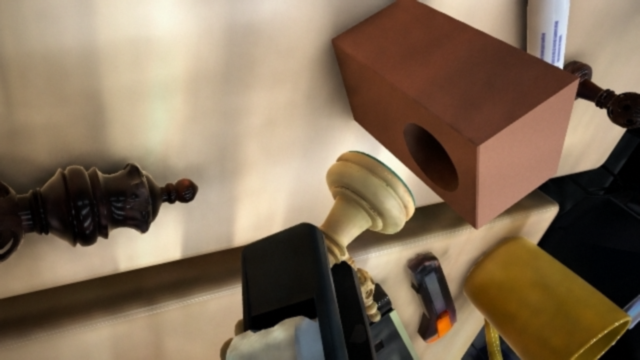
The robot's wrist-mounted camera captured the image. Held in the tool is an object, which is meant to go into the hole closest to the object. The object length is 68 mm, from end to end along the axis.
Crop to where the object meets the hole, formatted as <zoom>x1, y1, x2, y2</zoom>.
<zoom>220, 0, 550, 330</zoom>
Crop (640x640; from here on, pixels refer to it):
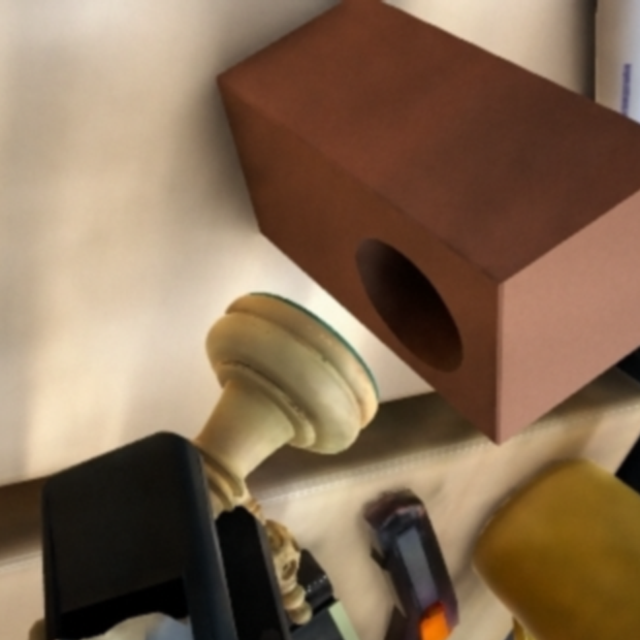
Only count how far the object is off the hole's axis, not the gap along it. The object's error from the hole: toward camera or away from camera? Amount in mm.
Toward camera, 16.4 mm.
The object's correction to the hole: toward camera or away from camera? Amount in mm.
Away from camera, 16.4 mm.
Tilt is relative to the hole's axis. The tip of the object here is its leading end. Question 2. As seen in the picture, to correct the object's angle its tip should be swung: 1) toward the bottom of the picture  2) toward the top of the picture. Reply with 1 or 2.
1
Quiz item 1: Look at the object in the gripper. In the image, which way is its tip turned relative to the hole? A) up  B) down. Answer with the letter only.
A
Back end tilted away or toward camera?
toward
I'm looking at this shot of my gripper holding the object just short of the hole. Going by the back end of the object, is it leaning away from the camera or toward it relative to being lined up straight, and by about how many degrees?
Toward the camera, 9.2°
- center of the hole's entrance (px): (406, 305)
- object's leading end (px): (306, 352)
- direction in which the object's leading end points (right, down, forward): [0.64, -0.70, 0.31]
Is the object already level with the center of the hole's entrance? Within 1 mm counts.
no
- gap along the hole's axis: 25.0 mm
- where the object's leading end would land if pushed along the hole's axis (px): (429, 271)
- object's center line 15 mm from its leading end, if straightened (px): (229, 403)
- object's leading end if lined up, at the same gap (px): (296, 378)
